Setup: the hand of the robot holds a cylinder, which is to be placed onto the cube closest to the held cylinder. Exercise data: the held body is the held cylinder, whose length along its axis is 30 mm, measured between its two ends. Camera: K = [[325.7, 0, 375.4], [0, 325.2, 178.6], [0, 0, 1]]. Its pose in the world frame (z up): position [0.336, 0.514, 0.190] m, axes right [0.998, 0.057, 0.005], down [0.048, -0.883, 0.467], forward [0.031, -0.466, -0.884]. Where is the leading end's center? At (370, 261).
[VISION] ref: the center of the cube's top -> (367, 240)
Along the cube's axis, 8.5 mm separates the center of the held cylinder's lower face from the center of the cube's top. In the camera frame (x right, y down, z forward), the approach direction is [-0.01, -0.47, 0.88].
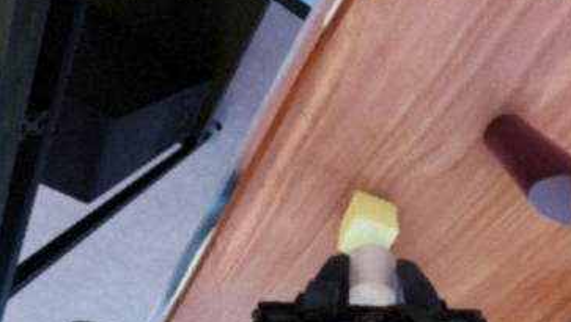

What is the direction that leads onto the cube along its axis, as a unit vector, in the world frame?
[0.00, 0.00, -1.00]

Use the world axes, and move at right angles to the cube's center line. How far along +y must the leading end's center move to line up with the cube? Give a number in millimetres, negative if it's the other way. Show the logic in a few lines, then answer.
Move right ≈ -2.2 mm, along [1.00, 0.03, 0.00]
Move to the far side ≈ -9.3 mm, along [0.03, -1.00, 0.00]
y: -2.2 × 0.03 + -9.3 × -1.0 = 9.2 mm
Answer: 9.2

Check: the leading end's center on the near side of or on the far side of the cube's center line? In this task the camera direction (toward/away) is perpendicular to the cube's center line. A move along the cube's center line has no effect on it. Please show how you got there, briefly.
Leading end at (370, 261), cube at (367, 240)
Gap along the axis ≈ 8.5 mm
Pushed straight on, it lands at (371, 252)
Its miss has a component of 11.8 px to the far side
Scale that way ≈ 1.27 px/mm
Offset = 11.8 / 1.27 = 9.3 mm
Answer: far side

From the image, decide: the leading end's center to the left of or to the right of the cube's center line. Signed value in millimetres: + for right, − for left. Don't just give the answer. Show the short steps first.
Leading end at (370, 261), cube at (367, 240)
Gap along the axis ≈ 8.5 mm
Pushed straight on, it lands at (371, 252)
Its miss has a component of 3.5 px right
Scale that way ≈ 1.61 px/mm
Offset = 3.5 / 1.61 = 2.2 mm
Answer: 2.2

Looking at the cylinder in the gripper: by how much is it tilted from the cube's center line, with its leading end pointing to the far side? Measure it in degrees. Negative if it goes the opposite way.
-1

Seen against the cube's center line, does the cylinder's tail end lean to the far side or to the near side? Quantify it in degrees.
far side, 1 degree
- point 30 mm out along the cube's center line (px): (366, 276)
